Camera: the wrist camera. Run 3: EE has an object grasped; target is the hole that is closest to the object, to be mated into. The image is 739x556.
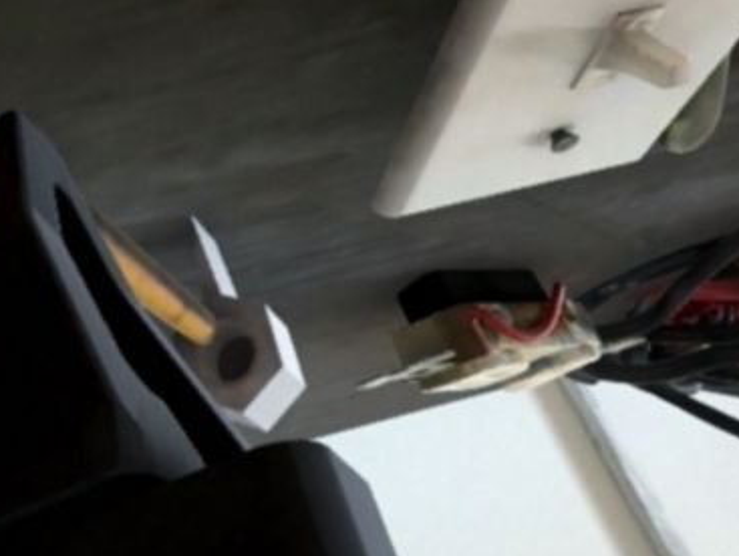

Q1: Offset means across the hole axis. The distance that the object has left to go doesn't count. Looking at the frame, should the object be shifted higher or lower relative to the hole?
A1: Lower
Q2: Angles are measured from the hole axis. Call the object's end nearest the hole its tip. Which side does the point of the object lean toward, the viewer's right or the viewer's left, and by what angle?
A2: The viewer's right, 5°
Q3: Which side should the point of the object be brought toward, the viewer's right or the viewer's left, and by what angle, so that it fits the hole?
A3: The viewer's left, 5°
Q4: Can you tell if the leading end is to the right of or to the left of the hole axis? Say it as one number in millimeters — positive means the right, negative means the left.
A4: -4
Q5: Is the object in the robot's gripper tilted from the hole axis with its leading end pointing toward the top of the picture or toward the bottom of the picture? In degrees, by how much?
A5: Down, 4°
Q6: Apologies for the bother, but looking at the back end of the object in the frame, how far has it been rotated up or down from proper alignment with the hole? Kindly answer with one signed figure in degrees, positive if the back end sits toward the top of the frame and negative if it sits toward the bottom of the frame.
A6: +4°
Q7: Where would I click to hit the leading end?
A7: (206, 330)
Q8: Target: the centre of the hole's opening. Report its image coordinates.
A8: (225, 349)
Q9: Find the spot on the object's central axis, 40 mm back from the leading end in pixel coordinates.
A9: (132, 270)
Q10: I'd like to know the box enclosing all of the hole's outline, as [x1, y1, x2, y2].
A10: [197, 318, 255, 382]
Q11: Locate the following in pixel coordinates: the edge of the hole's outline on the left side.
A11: (197, 353)
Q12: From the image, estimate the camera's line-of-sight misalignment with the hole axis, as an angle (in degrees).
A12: 21°
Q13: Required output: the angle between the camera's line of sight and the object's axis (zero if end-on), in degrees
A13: 29°
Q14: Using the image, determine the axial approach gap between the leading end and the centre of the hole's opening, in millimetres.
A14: 2 mm
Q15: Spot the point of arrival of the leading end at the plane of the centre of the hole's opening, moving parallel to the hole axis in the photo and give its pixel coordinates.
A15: (208, 332)
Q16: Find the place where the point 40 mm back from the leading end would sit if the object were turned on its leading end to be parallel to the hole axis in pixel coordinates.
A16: (149, 281)
